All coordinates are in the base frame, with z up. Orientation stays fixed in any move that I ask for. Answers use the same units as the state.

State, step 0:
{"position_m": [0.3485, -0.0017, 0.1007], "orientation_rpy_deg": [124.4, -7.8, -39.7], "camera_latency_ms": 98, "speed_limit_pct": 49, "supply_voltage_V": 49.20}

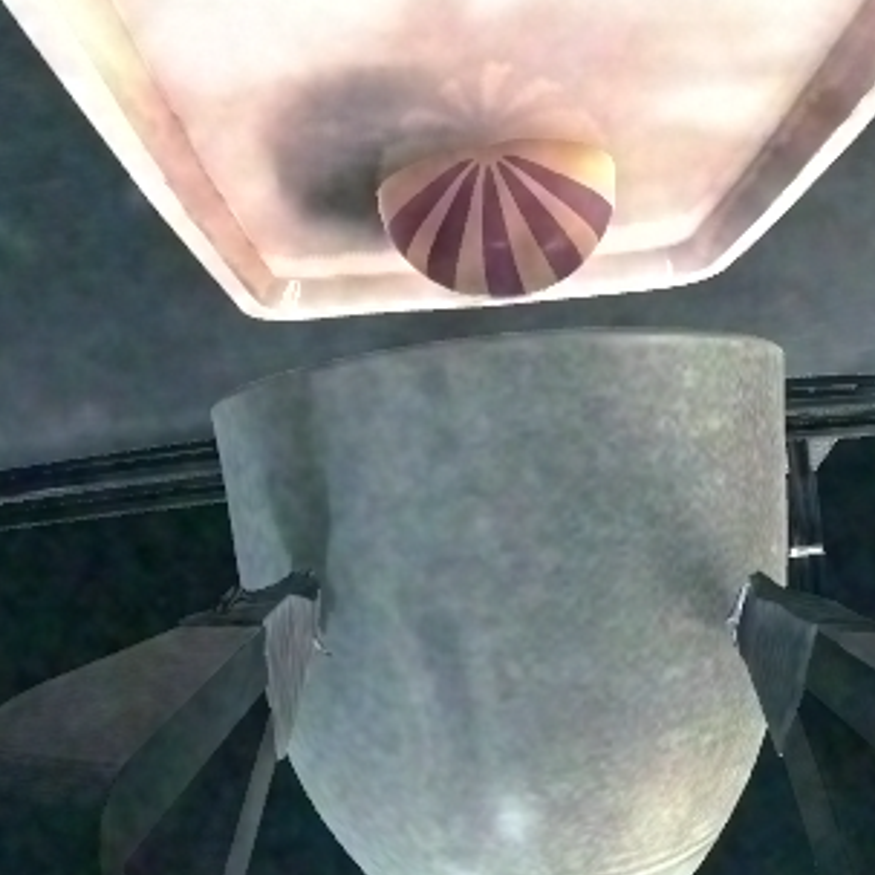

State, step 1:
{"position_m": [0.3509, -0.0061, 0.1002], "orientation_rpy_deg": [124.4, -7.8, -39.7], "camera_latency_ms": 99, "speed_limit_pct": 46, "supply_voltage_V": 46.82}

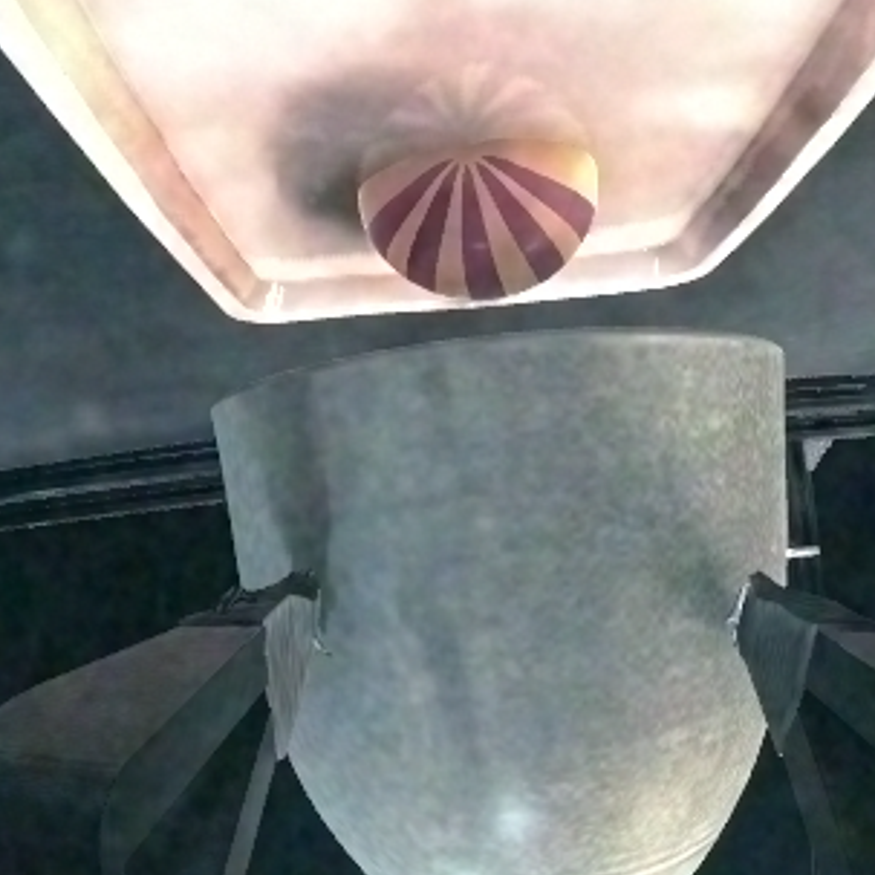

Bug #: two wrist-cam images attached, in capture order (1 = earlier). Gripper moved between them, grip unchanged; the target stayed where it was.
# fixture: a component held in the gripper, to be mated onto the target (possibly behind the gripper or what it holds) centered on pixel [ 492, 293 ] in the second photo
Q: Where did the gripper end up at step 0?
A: [0.3485, -0.0017, 0.1007]
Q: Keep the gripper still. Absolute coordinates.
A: [0.3509, -0.0061, 0.1002]
